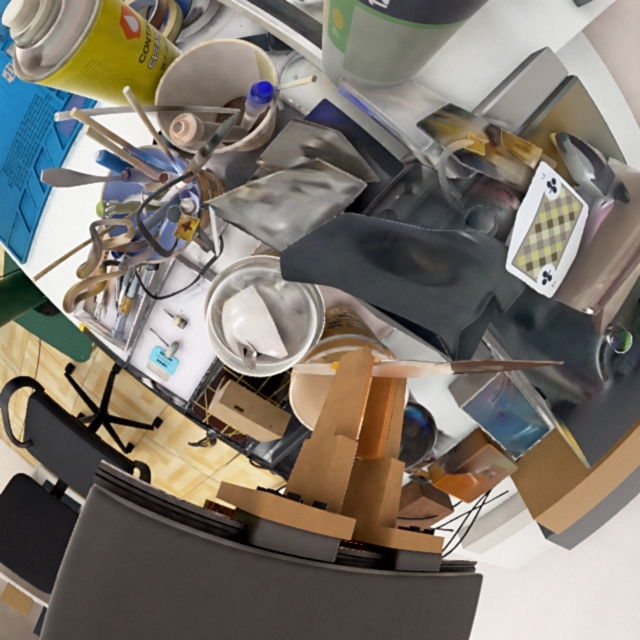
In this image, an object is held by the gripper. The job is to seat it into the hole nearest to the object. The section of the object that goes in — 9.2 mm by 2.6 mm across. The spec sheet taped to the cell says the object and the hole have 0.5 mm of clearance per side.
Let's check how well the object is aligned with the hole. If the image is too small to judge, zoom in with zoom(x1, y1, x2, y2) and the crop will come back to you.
zoom(190, 290, 340, 440)
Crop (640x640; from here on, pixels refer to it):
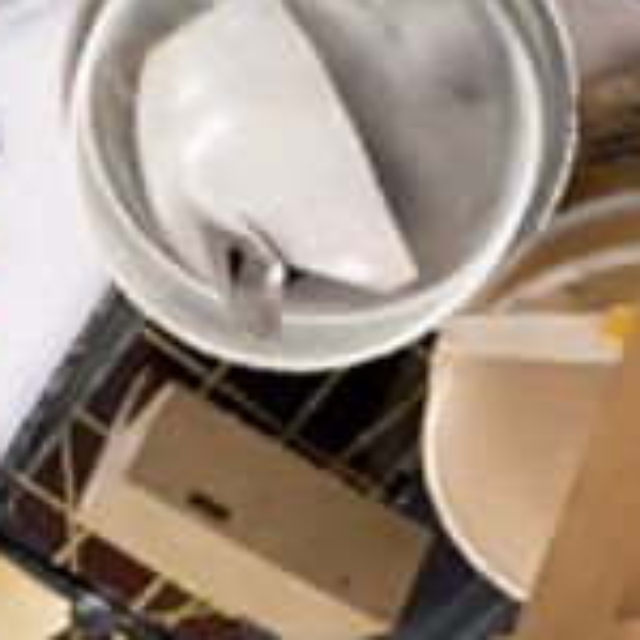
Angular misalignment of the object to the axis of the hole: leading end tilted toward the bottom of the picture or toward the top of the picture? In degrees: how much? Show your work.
Leading end at (451, 334)
30 mm back along its center line: (545, 335)
If it were straight, that would be at (560, 260)
The difference has a component of 72.2 px toward the bottom of the picture
At about 7.58 px/mm, that's 72.2 / 7.58 = 9.5 mm
Its rear end leans asin(9.5 / 30) = 18° that way, so its leading end points toward the top of the picture
Answer: 18° up
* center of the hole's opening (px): (209, 506)
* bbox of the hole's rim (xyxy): [187, 490, 230, 523]
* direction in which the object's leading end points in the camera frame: [-0.45, 0.13, 0.89]
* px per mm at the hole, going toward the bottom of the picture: 4.5
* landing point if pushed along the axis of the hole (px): (203, 499)
